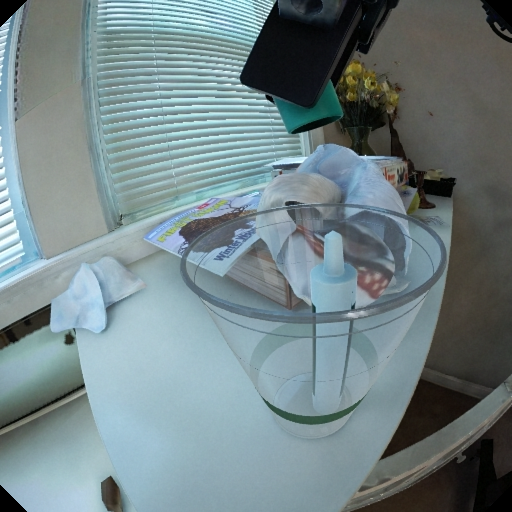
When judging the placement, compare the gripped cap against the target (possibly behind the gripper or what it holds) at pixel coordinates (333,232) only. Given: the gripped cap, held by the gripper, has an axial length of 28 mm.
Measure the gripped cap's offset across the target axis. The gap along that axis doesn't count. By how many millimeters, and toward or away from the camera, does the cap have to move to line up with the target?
3 mm away from the camera.

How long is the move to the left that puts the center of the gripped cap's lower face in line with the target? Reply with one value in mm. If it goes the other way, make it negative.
-3

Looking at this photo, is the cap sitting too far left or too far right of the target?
It's sitting too far left.

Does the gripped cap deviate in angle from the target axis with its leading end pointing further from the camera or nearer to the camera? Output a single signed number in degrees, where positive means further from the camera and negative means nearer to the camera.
-5

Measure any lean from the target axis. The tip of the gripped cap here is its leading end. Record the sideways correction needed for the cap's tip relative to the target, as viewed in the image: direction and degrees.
Left, 13°

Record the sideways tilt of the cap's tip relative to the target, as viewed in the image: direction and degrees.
Right, 13°
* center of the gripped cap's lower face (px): (316, 125)
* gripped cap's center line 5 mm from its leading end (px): (310, 111)
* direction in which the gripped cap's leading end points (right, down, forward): [0.32, 0.91, 0.25]
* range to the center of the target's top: 8.3 cm
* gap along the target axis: 36 mm
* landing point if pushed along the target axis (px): (325, 235)
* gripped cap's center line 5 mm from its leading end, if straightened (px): (314, 110)
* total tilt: 14 degrees
